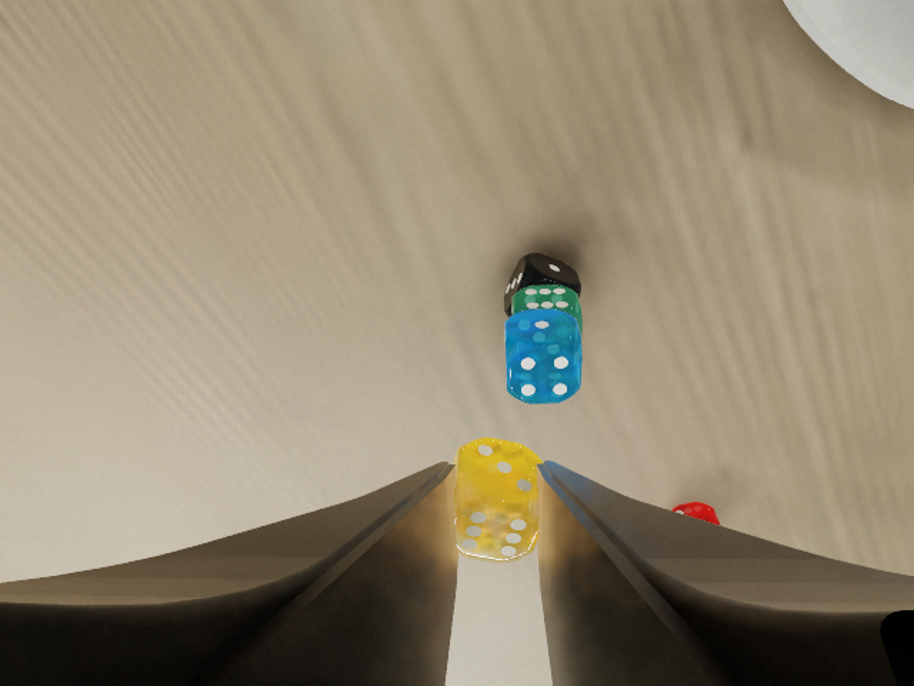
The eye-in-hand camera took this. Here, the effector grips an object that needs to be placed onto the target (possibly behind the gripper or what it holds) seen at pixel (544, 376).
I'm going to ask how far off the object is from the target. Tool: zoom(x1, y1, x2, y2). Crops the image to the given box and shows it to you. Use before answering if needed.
zoom(360, 290, 660, 590)
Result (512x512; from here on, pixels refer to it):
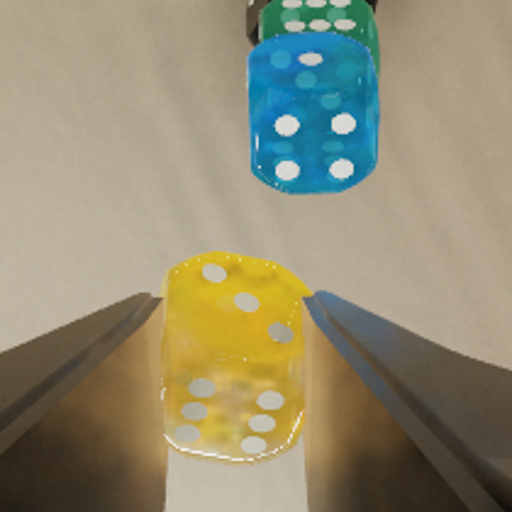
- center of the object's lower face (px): x=228, y=302
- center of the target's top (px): x=315, y=147
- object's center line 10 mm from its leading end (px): x=228, y=381
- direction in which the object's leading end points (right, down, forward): [0.05, -0.54, 0.84]
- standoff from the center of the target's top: 17.9 mm
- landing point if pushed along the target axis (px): x=227, y=190
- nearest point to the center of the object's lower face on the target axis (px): x=330, y=257
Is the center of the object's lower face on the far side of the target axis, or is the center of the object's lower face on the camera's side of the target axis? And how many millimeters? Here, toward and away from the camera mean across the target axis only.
far side, 5.0 mm
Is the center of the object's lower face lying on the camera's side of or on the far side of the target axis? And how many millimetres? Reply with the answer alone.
far side, 5.0 mm
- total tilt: 1°
